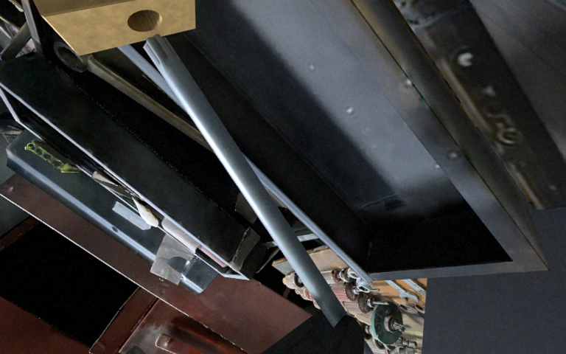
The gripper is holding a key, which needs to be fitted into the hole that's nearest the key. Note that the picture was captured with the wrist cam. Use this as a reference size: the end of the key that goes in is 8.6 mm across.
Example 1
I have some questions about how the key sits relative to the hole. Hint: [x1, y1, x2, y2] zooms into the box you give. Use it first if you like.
[90, 0, 220, 130]
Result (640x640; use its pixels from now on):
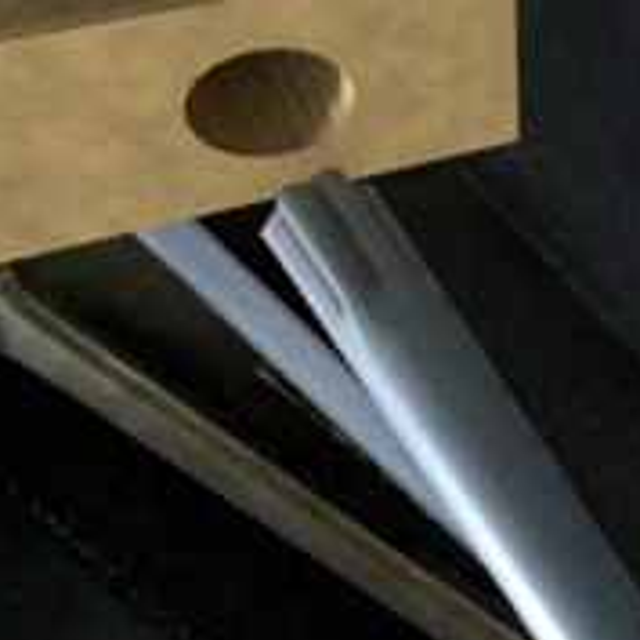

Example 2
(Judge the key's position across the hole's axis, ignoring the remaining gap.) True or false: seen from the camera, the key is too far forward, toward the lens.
True

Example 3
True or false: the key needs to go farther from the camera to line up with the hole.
True

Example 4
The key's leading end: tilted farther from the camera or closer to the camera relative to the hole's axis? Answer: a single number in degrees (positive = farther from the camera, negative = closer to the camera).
-1

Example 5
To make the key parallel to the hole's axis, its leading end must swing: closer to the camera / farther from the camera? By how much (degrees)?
Farther, 1°

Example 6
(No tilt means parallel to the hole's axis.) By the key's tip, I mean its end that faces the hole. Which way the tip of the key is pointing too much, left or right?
It points too much to the left.

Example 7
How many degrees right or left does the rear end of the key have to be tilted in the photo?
9° left.

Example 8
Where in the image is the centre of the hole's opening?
(271, 105)

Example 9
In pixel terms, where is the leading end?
(313, 201)

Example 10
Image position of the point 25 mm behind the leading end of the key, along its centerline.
(516, 507)

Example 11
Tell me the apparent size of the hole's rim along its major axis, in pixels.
171 px

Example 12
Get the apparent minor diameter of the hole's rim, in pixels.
108 px

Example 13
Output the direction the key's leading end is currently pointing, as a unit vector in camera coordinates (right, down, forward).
[-0.53, -0.83, -0.16]

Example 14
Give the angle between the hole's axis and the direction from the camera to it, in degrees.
58°

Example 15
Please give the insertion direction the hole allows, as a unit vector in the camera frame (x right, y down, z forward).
[-0.40, -0.91, -0.11]

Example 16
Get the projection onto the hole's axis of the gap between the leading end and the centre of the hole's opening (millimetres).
8 mm

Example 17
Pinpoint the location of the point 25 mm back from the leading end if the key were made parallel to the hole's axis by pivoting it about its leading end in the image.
(467, 528)

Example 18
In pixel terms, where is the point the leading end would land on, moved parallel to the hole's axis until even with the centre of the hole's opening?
(260, 90)
